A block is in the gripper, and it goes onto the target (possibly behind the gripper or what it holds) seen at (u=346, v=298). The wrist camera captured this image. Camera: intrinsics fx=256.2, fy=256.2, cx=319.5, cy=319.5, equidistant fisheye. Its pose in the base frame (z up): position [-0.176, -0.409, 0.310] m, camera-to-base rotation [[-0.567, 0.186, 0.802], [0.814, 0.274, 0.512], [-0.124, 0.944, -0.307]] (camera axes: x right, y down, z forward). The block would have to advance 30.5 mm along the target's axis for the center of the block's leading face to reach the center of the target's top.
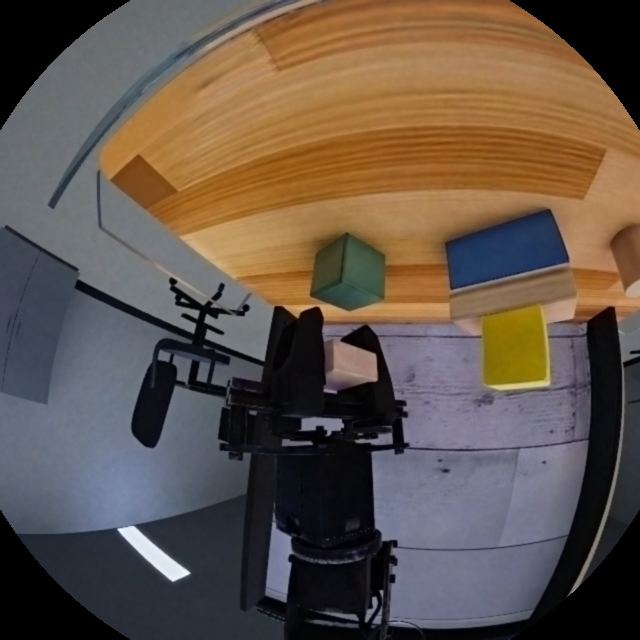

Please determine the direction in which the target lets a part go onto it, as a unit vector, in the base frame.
[0.00, 0.00, -1.00]
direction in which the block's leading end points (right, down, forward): [0.00, -0.89, 0.46]

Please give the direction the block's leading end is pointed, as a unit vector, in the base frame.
[0.21, 0.00, -0.98]

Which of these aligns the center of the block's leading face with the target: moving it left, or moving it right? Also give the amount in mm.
3 mm right

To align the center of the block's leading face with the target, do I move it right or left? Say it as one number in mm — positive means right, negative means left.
3

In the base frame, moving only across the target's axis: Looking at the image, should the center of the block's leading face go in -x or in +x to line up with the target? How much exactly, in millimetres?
1 mm -x
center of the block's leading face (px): (334, 354)
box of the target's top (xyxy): [308, 280, 385, 312]

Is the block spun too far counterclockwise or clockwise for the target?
Clockwise

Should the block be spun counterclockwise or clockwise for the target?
Counterclockwise

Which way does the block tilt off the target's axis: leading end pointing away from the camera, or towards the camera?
away

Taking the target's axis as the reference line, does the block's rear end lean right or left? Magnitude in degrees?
7° right
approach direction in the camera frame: [0.12, -0.94, 0.31]

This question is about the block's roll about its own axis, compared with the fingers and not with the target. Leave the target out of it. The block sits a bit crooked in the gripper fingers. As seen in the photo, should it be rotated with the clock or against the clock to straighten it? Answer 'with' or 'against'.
against

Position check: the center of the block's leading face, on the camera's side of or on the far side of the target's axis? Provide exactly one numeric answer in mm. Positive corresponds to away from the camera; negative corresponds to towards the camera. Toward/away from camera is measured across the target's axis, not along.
-1
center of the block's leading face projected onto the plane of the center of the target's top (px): (340, 297)
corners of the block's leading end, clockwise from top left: (292, 354), (333, 337), (376, 352), (335, 366)
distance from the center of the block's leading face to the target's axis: 3 mm
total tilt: 12°
